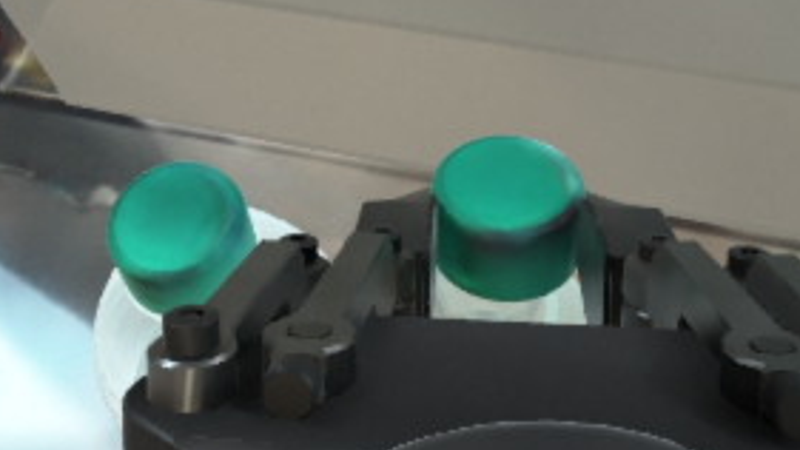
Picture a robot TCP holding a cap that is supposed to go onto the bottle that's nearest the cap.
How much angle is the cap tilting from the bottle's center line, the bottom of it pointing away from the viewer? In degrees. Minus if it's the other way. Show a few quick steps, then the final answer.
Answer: Bottom at [504, 244]
10 mm back along its center line: [506, 209]
If it were straight, that would be at [505, 220]
The difference has a component of 11.6 px away from the viewer
At about 4.43 px/mm, that's 11.6 / 4.43 = 2.6 mm
Its top leans asin(2.6 / 10) = 15° that way, so its bottom points toward the viewer
Final answer: -15
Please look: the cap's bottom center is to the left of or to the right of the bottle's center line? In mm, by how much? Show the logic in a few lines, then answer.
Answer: Bottom at [504, 244], bottle at [485, 267]
Gap along the axis ≈ 6.1 mm
Pushed straight on, it lands at [504, 258]
Its miss has a component of 18.8 px to the right
Scale that way ≈ 4.81 px/mm
Offset = 18.8 / 4.81 = 3.9 mm
Final answer: right, 3.9 mm
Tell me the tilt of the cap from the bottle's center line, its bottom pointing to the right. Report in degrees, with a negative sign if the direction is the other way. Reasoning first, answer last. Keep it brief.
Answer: Bottom at [504, 244]
10 mm back along its center line: [506, 209]
If it were straight, that would be at [505, 220]
The difference has a component of 1.1 px to the right
At about 5.05 px/mm, that's 1.1 / 5.05 = 0.2 mm
Its top leans asin(0.2 / 10) = 1° that way, so its bottom points to the left
Final answer: -1
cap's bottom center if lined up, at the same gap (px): [485, 253]
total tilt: 15 degrees
